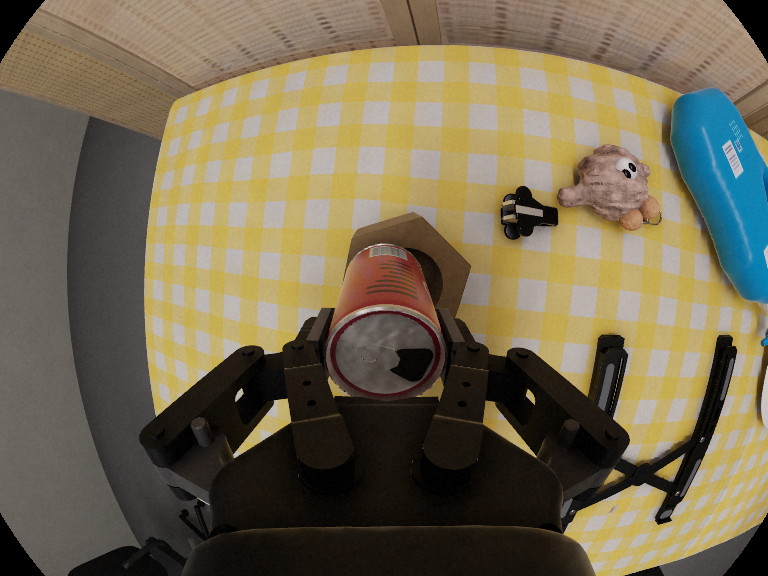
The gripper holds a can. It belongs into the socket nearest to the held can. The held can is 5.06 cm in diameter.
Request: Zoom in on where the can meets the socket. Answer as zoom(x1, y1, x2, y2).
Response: zoom(270, 160, 500, 390)
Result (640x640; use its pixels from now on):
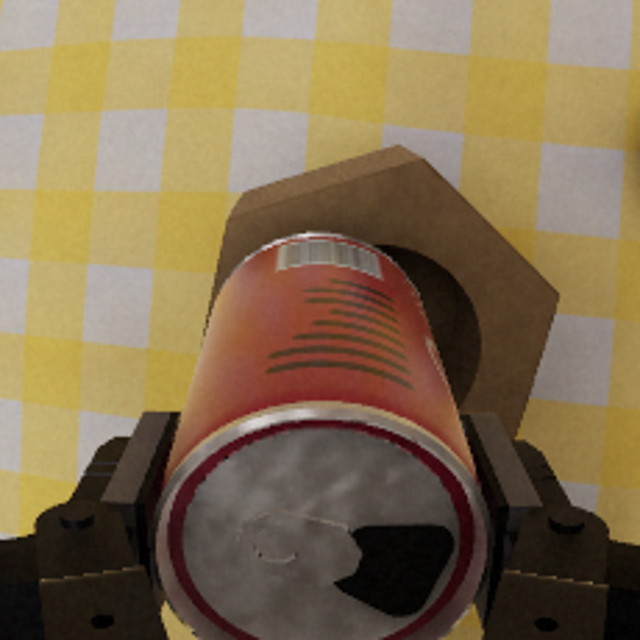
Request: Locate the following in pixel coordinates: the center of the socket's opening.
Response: [375, 351]
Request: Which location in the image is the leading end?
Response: [318, 334]
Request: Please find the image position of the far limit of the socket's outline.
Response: [389, 448]
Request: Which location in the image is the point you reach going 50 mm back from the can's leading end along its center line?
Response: [319, 441]
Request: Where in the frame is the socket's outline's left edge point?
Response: [268, 368]
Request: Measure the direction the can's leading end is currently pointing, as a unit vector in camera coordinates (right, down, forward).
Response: [0.00, -0.41, 0.91]
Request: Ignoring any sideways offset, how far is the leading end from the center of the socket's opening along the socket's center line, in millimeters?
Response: 6.2 mm
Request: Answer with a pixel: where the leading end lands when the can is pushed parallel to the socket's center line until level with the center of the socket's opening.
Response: [317, 327]
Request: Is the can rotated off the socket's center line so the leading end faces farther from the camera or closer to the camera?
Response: closer
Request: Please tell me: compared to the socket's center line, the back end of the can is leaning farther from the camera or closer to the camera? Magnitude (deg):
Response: farther, 6°
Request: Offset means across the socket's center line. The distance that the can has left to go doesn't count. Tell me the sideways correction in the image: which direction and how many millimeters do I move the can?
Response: Right, 12.8 mm
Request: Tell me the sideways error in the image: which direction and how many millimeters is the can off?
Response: Left, 12.8 mm
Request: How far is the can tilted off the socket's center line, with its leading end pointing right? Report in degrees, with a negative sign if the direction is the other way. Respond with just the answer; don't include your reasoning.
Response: 2
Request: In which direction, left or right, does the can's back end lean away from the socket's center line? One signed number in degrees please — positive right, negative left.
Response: -2
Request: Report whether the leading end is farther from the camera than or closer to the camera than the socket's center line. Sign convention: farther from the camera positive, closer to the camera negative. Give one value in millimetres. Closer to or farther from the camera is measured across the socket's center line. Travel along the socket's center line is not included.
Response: -8.2
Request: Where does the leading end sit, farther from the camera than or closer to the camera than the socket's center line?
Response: closer
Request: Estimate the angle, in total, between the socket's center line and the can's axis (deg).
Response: 7°
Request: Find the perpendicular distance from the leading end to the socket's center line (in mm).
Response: 15.2 mm
